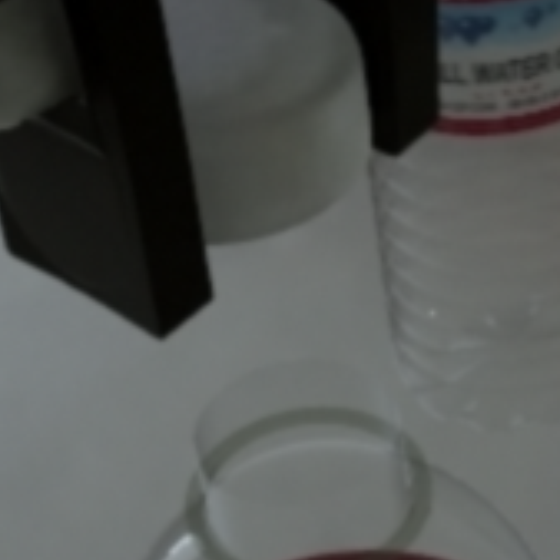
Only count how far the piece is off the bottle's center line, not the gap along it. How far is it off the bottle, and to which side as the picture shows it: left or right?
1.7 mm to the left

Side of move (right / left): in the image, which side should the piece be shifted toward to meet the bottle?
Right

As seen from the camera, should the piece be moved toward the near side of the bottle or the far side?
near

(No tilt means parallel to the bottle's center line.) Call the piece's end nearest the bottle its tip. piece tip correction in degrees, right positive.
2

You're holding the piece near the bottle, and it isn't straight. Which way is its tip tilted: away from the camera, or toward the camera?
away
